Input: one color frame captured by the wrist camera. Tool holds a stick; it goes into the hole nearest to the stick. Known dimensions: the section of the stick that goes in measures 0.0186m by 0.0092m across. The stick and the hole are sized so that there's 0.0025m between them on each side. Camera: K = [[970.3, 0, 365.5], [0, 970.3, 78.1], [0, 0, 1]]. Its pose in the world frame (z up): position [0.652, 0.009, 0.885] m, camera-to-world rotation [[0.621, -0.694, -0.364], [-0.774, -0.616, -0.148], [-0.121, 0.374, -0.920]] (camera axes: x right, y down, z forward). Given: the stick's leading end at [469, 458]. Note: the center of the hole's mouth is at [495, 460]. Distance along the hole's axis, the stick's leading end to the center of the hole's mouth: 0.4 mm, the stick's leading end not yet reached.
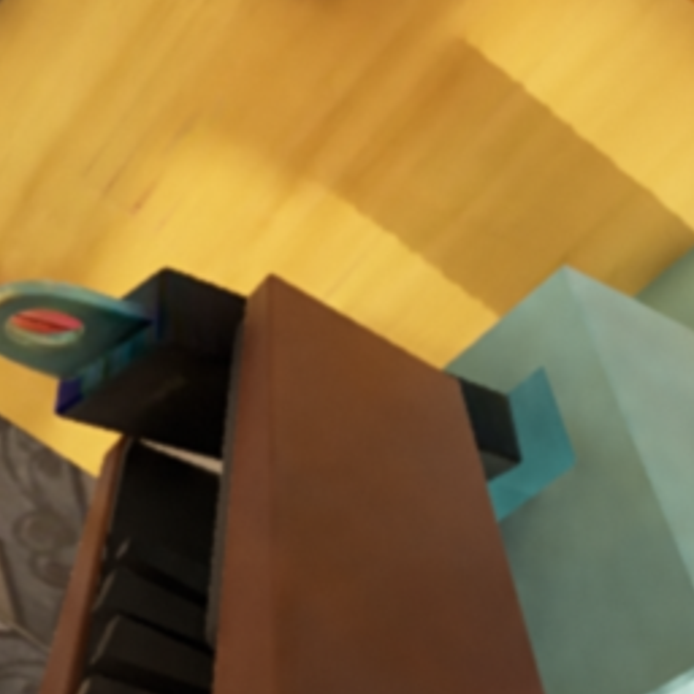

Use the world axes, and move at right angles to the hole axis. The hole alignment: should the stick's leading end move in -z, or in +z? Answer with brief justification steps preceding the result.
Move down in the image ≈ -0.8 mm, along [-0.70, -0.26, 0.66]
Move away from the camera ≈ -4.5 mm, along [-0.71, 0.26, -0.65]
z: -0.8 × 0.66 + -4.5 × -0.65 = 2.4 mm
Answer: +z

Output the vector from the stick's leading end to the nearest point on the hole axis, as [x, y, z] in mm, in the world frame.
[3.7, -1.0, 2.4]

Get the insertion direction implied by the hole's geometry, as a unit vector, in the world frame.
[0.00, -0.93, -0.37]

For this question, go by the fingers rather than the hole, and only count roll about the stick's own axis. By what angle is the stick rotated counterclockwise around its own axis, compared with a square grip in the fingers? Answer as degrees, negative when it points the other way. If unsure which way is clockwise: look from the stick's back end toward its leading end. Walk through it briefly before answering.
Across its leading end, its midline runs from [463, 425] to [475, 492]
Square in the fingers, that would run from [459, 428] to [479, 489]
So it's rolled about 11° clockwise
Answer: -11

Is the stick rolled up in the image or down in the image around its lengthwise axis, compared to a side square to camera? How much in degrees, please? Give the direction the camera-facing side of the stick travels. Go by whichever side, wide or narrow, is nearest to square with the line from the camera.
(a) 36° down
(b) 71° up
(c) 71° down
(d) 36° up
d

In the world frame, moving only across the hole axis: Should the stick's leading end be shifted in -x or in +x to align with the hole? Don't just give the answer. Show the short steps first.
Move down in the image ≈ -0.8 mm, along [-0.70, -0.26, 0.66]
Move away from the camera ≈ -4.5 mm, along [-0.71, 0.26, -0.65]
x: -0.8 × -0.7 + -4.5 × -0.71 = 3.8 mm
Answer: +x

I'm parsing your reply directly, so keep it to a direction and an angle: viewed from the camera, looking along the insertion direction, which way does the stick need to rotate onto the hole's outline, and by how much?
counterclockwise 7°

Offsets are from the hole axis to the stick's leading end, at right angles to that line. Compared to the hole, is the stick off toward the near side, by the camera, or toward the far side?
Toward the far side, 4.5 mm.

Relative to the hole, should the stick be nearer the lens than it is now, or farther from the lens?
Nearer

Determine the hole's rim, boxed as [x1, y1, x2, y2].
[425, 364, 578, 558]

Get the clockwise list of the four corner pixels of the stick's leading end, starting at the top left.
[418, 452], [511, 396], [526, 464], [427, 519]

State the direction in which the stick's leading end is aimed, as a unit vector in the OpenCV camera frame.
[0.75, 0.43, 0.50]

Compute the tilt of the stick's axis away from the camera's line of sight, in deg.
46°

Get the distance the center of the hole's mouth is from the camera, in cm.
13.6 cm

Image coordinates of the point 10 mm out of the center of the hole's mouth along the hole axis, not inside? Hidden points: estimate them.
[439, 441]

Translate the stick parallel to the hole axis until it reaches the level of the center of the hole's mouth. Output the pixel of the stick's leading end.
[471, 458]

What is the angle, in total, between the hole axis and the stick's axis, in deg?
2°
